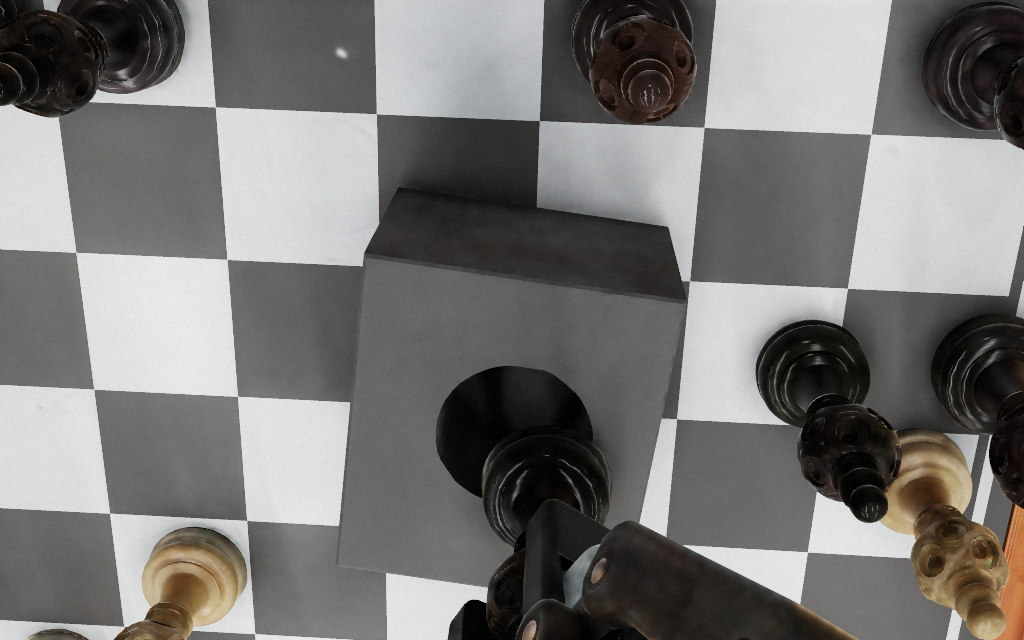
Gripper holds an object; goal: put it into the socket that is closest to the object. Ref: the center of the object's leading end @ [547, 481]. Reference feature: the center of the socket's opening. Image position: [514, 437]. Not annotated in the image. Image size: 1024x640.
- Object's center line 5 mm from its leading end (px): [546, 493]
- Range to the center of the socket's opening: 24.8 cm
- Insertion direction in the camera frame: [0.05, -0.38, 0.92]
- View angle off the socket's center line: 29 degrees
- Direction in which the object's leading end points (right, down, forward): [0.06, -0.38, 0.92]
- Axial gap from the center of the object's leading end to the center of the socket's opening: 4 mm
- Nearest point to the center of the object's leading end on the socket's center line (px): [513, 445]
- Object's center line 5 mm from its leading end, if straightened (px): [546, 493]
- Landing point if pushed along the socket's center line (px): [547, 473]
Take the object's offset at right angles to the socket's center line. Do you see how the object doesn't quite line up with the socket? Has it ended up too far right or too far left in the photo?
It's ended up too far right.
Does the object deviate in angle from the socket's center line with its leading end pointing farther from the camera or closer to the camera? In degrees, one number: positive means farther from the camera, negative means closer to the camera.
0
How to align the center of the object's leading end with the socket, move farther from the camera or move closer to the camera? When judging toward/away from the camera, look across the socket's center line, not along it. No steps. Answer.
Closer
